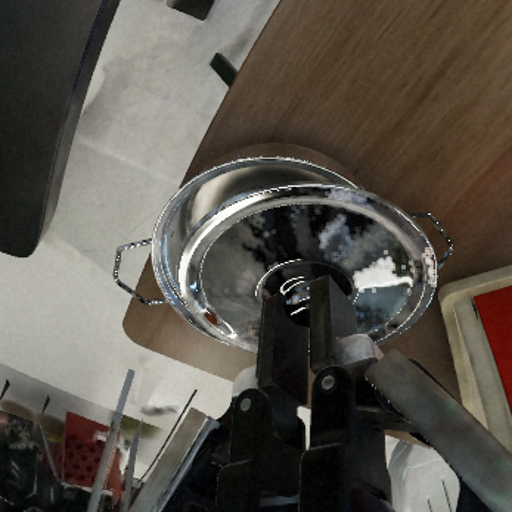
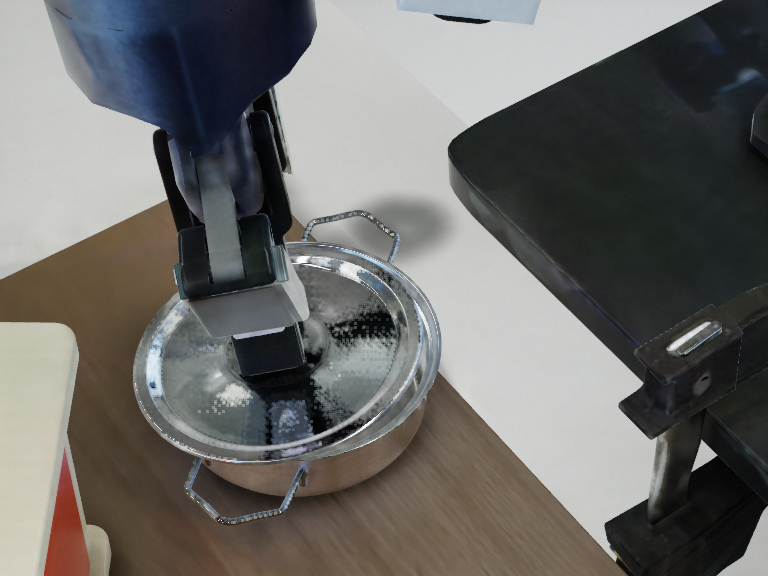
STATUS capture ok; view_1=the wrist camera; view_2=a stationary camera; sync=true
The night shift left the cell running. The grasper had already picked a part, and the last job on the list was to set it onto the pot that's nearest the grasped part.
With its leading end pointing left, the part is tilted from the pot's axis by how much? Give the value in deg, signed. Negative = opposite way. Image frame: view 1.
1
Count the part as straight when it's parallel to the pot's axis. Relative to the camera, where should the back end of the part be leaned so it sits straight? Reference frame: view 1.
Toward the camera
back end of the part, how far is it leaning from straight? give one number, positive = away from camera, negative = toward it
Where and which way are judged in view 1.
+8°
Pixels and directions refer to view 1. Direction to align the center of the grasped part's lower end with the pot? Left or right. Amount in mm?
14 mm left
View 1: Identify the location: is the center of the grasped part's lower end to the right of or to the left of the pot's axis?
right
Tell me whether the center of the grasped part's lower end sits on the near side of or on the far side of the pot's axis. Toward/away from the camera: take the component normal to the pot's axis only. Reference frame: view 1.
near side
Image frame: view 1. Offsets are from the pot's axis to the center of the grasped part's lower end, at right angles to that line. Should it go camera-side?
No.
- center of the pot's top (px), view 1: (272, 272)
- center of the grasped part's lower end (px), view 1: (306, 287)
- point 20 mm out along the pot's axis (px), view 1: (268, 306)
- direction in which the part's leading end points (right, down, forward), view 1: [0.03, -0.79, 0.61]
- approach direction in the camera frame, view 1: [0.04, -0.70, 0.71]
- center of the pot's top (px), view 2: (296, 345)
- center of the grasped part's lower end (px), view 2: (278, 355)
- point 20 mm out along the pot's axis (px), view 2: (292, 306)
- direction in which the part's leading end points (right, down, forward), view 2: [0.16, 0.70, 0.70]
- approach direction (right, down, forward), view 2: [0.03, 0.68, 0.74]
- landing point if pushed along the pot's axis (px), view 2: (280, 374)
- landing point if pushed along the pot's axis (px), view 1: (307, 271)
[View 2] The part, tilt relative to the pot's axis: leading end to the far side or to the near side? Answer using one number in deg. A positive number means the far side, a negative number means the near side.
-3
